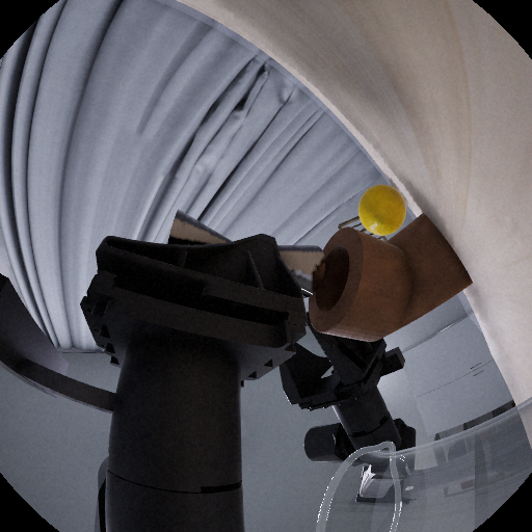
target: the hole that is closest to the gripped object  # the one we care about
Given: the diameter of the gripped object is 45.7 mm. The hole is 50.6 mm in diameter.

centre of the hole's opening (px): (330, 278)
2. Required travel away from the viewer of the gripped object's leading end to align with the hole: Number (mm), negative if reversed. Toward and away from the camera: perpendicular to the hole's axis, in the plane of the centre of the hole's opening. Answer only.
-29.2
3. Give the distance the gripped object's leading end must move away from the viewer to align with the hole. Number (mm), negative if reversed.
-29.2
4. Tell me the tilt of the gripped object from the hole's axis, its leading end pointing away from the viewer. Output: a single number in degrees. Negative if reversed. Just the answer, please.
13
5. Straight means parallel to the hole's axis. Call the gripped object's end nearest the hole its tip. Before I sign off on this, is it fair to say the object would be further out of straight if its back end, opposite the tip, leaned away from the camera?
No
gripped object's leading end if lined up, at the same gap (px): (321, 275)
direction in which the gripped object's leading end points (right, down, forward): [0.90, 0.23, 0.37]
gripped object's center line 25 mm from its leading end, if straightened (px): (281, 263)
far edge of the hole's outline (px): (319, 274)
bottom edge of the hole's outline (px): (320, 310)
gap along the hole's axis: 8.2 mm
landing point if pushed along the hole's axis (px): (317, 273)
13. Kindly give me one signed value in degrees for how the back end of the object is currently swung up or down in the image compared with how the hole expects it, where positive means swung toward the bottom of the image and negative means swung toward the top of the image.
+2°
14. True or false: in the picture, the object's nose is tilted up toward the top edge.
True
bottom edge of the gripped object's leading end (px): (301, 297)
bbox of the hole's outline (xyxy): [315, 245, 349, 312]
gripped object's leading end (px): (308, 271)
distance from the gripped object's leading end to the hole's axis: 29.2 mm
